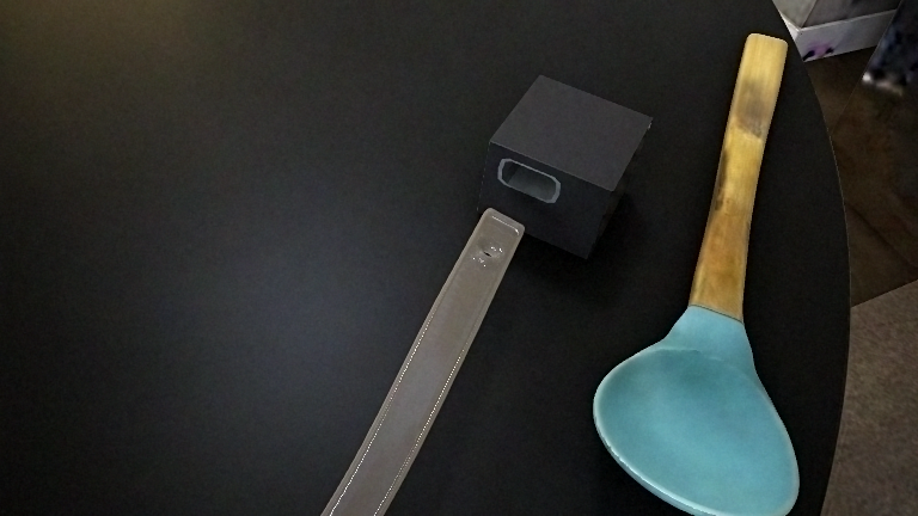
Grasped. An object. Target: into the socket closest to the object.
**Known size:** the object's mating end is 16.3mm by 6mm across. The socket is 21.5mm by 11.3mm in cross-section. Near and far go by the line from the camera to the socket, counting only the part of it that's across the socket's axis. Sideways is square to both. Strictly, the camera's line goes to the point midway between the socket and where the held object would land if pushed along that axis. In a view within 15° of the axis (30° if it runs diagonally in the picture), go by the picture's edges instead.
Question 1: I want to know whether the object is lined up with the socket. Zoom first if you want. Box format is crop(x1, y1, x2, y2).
crop(370, 120, 600, 350)
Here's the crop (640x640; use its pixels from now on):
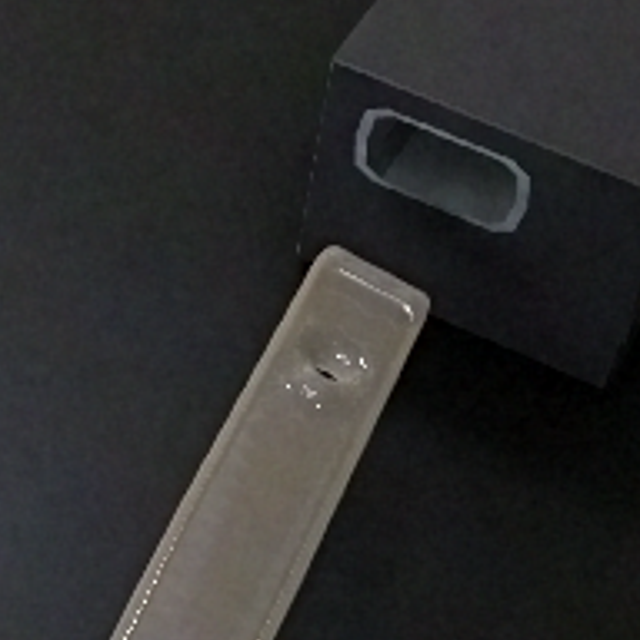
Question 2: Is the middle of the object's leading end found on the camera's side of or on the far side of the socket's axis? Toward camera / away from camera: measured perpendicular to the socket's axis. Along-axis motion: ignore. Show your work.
Leading end at (375, 278), socket at (440, 170)
Gap along the axis ≈ 17.2 mm
Pushed straight in, it lands at (428, 199)
Its miss has a component of 31.0 px away from the camera
Scale that way ≈ 5.46 px/mm
Offset = 31.0 / 5.46 = 5.7 mm
So: far side
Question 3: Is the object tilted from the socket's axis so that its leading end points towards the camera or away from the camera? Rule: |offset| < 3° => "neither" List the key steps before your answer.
If it were straight, the object would be seen about 47° from end-on
It's seen about 41° from end-on
Its back end leans 47 - 41 = 6° towards the camera, so its leading end points away from the camera
So: away
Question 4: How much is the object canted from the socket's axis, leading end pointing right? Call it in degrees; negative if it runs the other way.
-4
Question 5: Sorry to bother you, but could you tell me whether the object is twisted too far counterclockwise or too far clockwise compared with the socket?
Clockwise
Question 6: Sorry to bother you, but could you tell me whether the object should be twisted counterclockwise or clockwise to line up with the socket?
Counterclockwise
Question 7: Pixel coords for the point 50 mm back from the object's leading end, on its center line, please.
(238, 538)
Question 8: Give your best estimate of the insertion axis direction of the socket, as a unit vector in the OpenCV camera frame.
[0.45, -0.64, 0.62]
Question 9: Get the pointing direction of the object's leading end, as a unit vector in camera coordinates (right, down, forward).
[0.35, -0.62, 0.70]
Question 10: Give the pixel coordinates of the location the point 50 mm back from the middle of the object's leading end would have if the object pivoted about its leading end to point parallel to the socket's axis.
(196, 547)
